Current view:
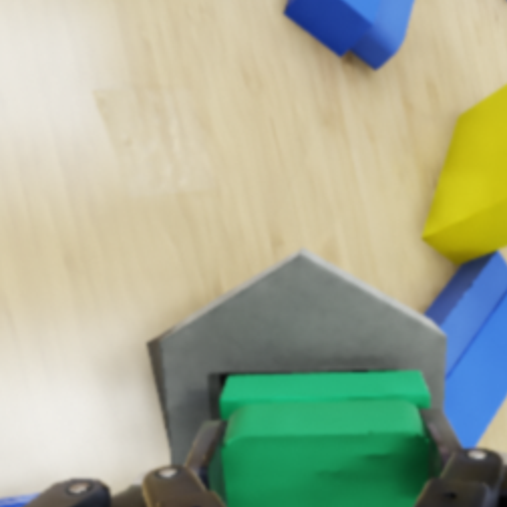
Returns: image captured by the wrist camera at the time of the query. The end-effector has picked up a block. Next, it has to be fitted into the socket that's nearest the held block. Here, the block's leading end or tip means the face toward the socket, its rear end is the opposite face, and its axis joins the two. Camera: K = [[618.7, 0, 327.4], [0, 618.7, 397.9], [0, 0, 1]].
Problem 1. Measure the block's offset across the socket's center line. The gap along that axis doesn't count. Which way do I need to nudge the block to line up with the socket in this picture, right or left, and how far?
Left, 7 mm
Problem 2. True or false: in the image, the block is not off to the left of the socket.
True
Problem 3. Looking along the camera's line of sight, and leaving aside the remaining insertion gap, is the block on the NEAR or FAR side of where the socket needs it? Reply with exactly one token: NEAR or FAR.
NEAR
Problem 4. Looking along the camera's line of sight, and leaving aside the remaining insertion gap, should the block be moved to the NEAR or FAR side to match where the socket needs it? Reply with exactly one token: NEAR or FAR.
FAR
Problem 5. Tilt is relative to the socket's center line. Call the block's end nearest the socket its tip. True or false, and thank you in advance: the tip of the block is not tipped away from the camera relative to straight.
True
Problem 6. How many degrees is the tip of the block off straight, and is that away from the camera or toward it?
7°, toward the camera
